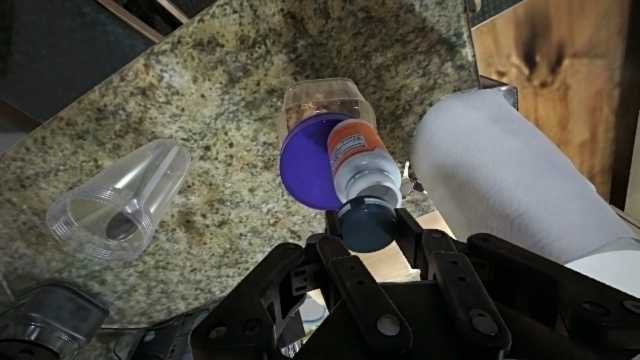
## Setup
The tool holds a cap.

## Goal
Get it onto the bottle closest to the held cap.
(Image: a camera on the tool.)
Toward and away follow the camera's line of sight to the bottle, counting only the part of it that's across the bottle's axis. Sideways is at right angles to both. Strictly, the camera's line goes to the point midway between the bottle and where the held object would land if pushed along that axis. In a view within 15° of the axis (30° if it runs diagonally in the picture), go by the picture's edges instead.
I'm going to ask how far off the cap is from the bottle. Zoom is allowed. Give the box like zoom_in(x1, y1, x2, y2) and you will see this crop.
zoom_in(290, 160, 440, 310)
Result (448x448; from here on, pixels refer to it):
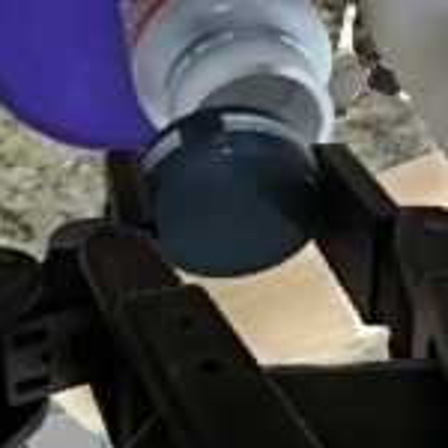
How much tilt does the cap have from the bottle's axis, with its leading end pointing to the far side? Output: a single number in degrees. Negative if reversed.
-2
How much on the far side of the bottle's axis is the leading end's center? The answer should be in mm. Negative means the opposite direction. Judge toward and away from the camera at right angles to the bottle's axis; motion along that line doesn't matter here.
0.4
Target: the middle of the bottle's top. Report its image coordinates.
(255, 130)
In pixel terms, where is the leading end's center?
(222, 173)
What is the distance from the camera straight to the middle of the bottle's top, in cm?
18.3 cm
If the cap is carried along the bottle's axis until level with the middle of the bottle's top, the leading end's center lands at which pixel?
(213, 144)
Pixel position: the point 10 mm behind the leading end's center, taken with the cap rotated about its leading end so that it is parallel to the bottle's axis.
(231, 204)
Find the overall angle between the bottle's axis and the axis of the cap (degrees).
3 deg
